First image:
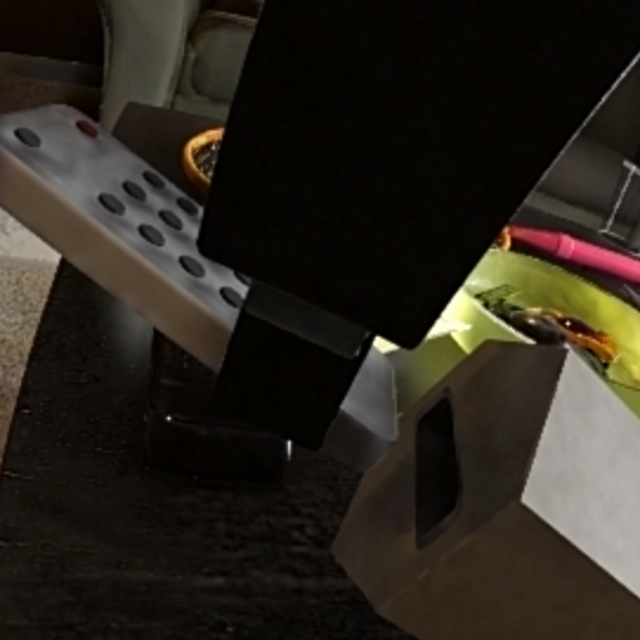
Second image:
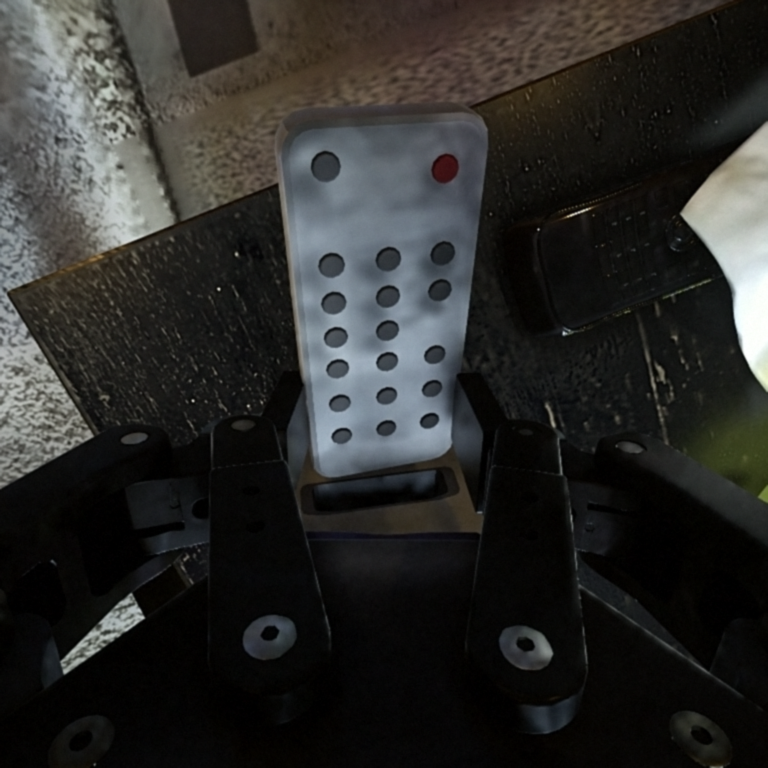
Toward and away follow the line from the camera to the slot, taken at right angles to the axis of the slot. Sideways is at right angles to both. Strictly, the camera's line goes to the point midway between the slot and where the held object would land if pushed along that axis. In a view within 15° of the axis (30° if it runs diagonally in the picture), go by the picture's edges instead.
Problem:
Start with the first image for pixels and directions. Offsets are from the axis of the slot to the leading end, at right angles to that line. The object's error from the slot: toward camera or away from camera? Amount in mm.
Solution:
Away from camera, 0.7 mm.
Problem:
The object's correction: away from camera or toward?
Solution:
Toward the camera.
